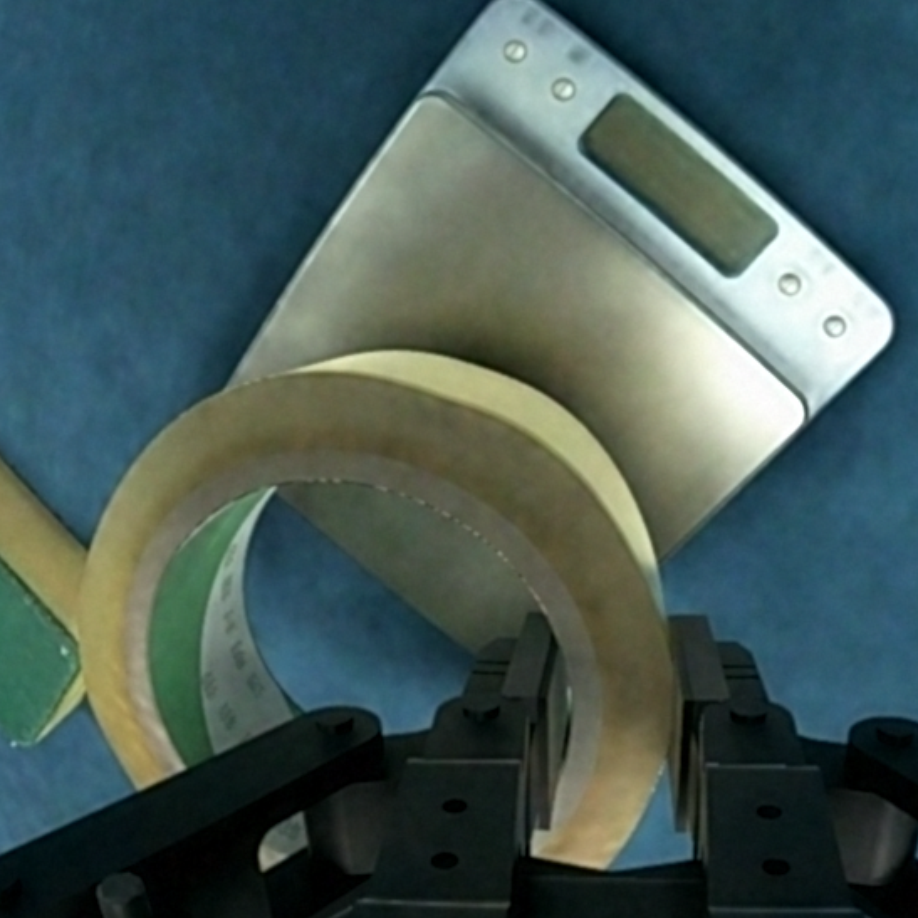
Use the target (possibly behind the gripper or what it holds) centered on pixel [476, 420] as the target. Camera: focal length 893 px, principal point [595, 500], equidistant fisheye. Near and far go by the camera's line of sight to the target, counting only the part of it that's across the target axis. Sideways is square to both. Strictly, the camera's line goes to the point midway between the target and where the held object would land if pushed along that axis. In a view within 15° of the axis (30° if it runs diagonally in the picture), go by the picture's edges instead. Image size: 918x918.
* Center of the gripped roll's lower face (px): [406, 605]
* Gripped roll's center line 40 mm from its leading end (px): [355, 686]
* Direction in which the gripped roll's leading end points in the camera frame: [0.02, -0.23, 0.97]
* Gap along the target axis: 17.0 mm
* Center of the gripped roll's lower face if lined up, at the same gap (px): [450, 451]
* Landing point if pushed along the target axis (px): [432, 566]

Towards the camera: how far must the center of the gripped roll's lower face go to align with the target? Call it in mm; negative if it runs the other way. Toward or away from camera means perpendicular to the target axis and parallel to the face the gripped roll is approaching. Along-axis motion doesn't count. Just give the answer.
36.0

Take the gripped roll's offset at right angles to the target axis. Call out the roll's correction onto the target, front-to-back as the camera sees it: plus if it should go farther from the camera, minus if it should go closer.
-36.0 mm

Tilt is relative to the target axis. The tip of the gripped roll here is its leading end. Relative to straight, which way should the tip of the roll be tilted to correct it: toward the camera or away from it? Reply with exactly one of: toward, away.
toward

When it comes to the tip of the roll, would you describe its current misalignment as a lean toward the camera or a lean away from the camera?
Away
